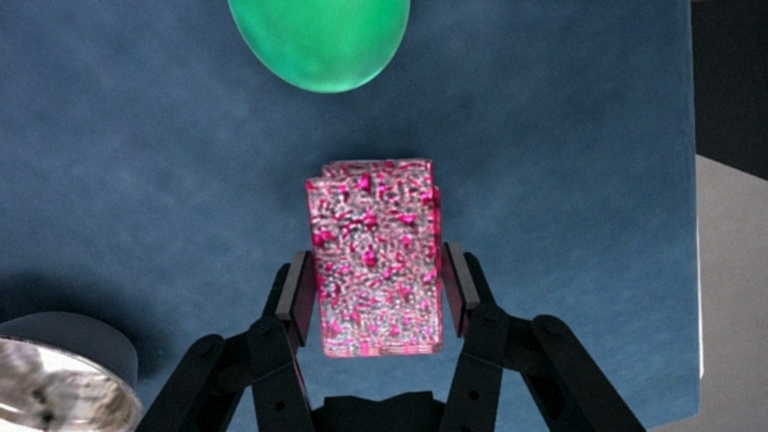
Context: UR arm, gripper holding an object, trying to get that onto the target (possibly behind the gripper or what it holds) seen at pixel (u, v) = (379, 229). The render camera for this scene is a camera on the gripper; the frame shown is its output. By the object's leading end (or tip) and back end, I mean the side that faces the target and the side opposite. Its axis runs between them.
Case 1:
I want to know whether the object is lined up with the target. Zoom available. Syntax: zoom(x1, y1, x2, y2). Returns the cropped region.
zoom(170, 62, 540, 432)
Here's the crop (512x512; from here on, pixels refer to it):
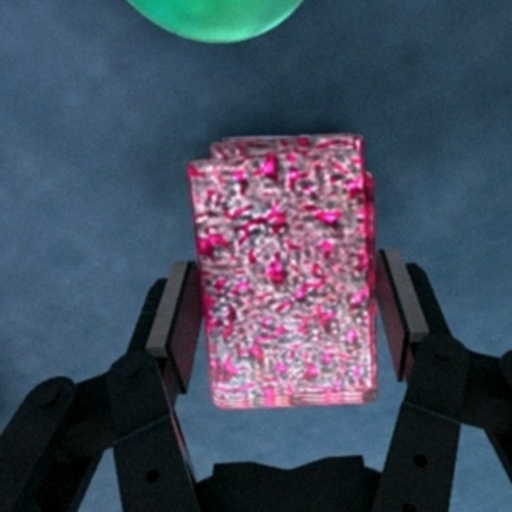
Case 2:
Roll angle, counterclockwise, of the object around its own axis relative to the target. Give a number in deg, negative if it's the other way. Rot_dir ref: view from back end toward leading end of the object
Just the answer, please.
-1
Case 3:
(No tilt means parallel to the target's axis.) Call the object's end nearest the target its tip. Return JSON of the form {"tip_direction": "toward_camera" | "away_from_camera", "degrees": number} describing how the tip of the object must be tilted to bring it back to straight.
{"tip_direction": "toward_camera", "degrees": 22}
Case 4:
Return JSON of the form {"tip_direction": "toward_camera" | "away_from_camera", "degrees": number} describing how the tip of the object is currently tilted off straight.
{"tip_direction": "away_from_camera", "degrees": 22}
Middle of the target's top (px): (289, 231)
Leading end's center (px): (293, 294)
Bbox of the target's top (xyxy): [206, 131, 356, 308]
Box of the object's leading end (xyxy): [199, 168, 377, 408]
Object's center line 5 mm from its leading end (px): (293, 299)
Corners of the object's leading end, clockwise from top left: (199, 177), (373, 168), (377, 400), (219, 408)
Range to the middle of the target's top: 18.9 cm
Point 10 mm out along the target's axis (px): (290, 244)
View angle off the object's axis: 20 degrees
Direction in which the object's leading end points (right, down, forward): [0.00, -0.16, 0.99]
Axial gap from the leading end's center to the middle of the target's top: 42.6 mm
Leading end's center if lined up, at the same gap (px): (293, 296)
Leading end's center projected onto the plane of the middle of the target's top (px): (289, 229)
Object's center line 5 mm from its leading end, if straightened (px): (293, 304)
